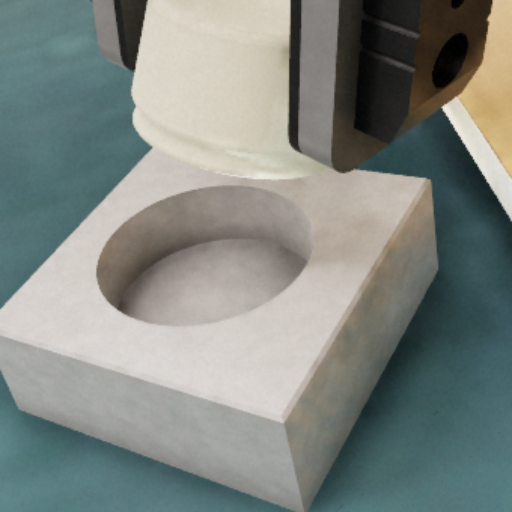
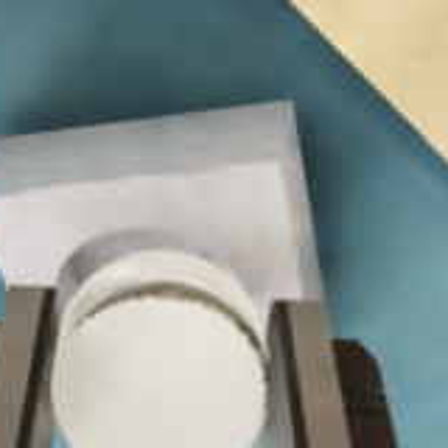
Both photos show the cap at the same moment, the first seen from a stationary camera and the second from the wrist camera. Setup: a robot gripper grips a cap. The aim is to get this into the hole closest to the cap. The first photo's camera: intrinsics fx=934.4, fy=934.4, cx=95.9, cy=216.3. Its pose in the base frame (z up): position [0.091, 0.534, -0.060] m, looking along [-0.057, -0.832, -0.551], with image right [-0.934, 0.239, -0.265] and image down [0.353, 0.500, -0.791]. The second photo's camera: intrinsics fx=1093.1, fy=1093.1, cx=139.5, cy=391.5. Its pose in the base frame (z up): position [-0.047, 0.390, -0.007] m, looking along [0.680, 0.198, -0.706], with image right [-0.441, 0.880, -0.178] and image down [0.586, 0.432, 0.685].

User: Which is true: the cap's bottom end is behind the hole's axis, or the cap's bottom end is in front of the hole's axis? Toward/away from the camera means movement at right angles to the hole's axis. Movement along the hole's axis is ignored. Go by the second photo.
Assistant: In front

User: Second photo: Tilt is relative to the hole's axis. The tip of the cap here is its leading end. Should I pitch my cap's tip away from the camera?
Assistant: No.

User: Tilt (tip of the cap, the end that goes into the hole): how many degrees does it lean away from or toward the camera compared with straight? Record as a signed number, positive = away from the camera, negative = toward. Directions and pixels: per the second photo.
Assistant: 21°

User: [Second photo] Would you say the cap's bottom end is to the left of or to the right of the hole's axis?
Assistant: Right

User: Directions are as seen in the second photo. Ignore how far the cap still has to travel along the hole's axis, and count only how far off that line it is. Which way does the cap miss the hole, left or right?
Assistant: right

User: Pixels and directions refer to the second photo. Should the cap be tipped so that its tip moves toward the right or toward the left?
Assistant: Its tip should move toward the right.
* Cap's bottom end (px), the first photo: [236, 132]
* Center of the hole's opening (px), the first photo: [202, 249]
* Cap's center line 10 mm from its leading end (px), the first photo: [249, 65]
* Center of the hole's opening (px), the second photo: [151, 309]
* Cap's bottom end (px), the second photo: [160, 345]
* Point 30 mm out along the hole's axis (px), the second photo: [117, 436]
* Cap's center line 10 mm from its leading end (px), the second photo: [160, 371]
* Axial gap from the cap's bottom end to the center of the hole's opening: 17.5 mm
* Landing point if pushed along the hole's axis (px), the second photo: [177, 274]
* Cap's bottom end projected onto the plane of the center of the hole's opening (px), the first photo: [257, 229]

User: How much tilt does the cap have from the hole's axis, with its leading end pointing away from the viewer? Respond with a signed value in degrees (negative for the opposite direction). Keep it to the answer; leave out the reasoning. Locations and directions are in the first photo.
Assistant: -6

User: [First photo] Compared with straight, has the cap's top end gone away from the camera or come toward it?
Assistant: Away
